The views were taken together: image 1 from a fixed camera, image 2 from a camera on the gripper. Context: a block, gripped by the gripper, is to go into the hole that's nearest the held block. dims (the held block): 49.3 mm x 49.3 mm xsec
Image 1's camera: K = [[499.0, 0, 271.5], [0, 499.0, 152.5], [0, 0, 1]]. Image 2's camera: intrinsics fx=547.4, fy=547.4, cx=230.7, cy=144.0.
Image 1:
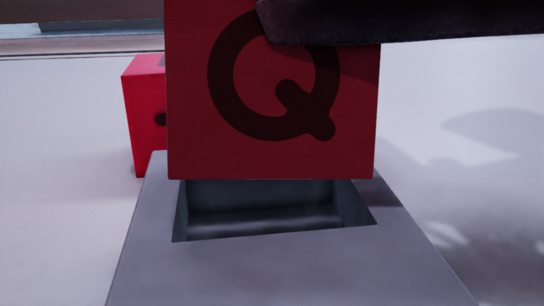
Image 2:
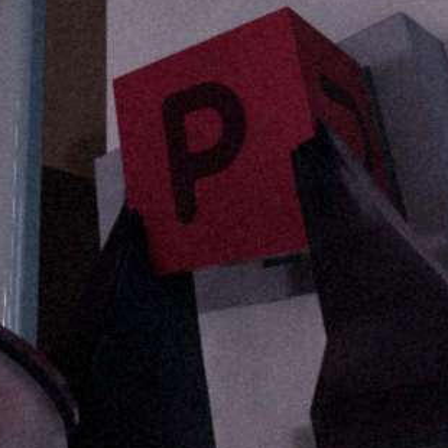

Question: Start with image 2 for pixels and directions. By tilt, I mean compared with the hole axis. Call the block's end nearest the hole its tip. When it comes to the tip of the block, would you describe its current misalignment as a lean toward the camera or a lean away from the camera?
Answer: Away

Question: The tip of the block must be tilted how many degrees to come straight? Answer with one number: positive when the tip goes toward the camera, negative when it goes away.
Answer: +11°

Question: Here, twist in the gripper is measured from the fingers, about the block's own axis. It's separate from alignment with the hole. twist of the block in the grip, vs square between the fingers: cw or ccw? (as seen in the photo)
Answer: cw

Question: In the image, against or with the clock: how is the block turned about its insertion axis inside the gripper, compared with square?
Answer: with the clock
